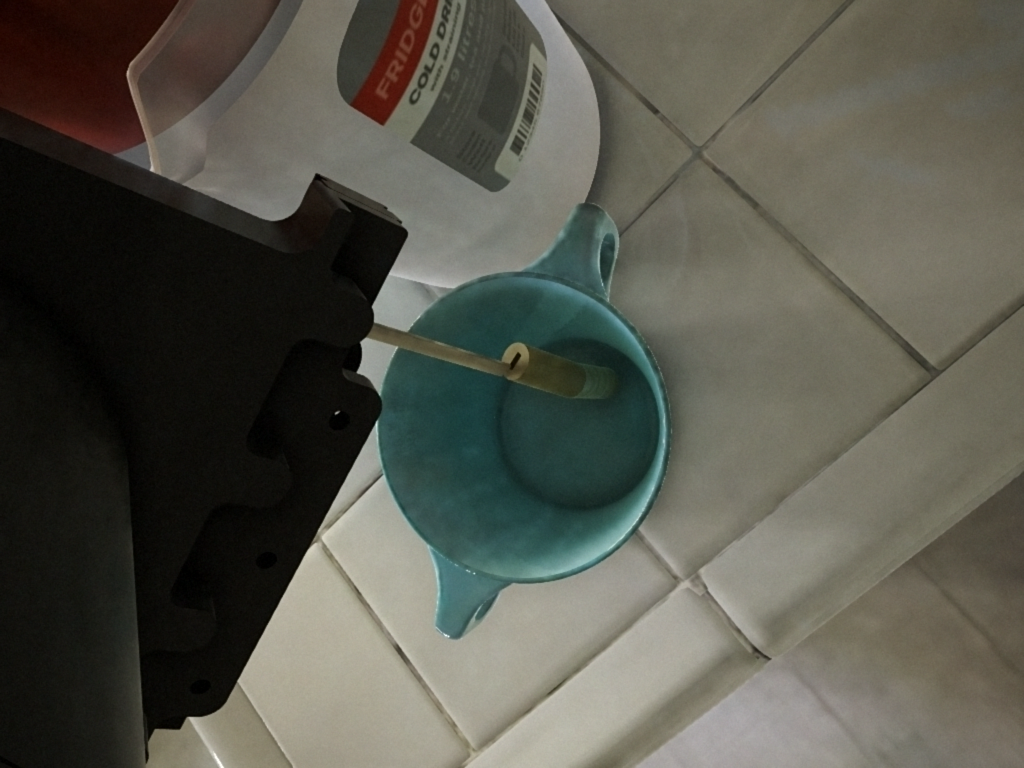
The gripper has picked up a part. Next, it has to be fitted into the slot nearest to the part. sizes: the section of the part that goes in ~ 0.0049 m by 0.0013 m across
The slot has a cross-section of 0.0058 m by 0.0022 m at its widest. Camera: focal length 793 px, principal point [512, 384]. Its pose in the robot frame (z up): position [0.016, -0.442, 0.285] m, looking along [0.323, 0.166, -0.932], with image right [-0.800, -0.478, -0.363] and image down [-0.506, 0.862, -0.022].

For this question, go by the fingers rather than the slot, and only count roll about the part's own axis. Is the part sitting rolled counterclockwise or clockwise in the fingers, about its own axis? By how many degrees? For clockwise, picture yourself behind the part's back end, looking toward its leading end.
Clockwise, 19°
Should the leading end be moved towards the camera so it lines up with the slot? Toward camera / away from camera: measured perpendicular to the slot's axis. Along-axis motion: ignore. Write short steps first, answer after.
Leading end at [505, 370], slot at [514, 361]
Gap along the axis ≈ 0.1 mm
Pushed straight in, it lands at [505, 370]
Its miss has a component of 6.0 px away from the camera
Scale that way ≈ 2.25 px/mm
Offset = 6.0 / 2.25 = 2.7 mm
Answer: Yes
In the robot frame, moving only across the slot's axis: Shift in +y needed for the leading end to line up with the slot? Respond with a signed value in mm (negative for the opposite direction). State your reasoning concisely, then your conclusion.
Move down in the image ≈ -3.5 mm, along [-0.23, 0.97, 0.07]
Move away from the camera ≈ -2.7 mm, along [0.87, 0.23, -0.43]
y: -3.5 × 0.97 + -2.7 × 0.23 = -4.0 mm
Answer: -4.0
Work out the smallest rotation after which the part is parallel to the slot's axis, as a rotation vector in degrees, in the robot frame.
[0, 2, 0]
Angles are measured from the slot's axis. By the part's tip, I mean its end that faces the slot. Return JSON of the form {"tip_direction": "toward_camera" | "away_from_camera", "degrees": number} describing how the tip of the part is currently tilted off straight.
{"tip_direction": "away_from_camera", "degrees": 2}
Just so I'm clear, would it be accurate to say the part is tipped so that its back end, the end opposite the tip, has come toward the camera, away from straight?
Yes
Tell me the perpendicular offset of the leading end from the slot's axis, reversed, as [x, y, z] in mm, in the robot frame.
[-1.5, -4.0, 0.9]
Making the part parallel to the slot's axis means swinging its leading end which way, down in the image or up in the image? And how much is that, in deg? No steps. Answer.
Down, 1°
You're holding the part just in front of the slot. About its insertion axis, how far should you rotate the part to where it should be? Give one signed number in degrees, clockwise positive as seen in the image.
-15°
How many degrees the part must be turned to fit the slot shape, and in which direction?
15° counterclockwise
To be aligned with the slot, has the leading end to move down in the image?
No
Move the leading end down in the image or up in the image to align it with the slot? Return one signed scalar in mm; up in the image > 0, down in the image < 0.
3.5
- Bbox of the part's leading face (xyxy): [499, 363, 511, 376]
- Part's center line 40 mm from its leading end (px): [404, 340]
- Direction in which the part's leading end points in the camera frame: [0.67, 0.19, 0.72]
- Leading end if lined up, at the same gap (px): [514, 361]
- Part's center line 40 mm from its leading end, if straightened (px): [402, 337]
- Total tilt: 2°
